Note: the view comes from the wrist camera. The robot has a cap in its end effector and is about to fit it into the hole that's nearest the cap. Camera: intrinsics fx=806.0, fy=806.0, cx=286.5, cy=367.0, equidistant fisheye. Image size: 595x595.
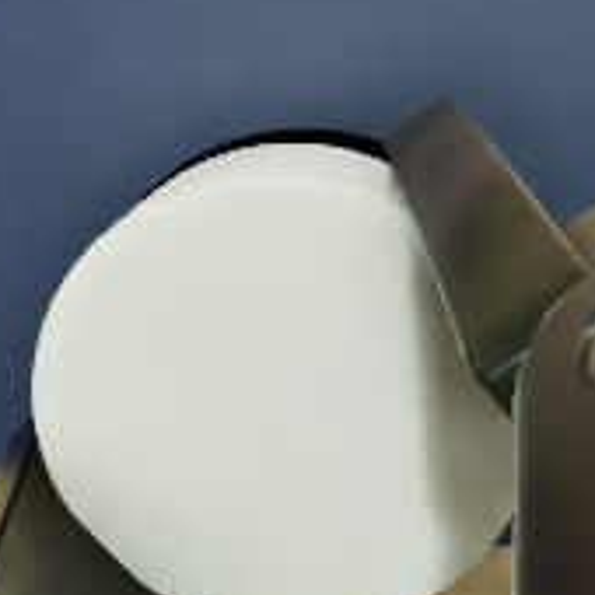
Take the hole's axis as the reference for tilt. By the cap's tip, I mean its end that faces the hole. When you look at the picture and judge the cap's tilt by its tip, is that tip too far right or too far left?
The tip is too far right.
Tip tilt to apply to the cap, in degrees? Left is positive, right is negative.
+4°
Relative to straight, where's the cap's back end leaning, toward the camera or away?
It's leaning toward the camera.
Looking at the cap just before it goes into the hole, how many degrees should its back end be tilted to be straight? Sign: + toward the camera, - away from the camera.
-9°
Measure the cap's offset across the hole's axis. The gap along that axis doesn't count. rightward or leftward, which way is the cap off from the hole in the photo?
leftward
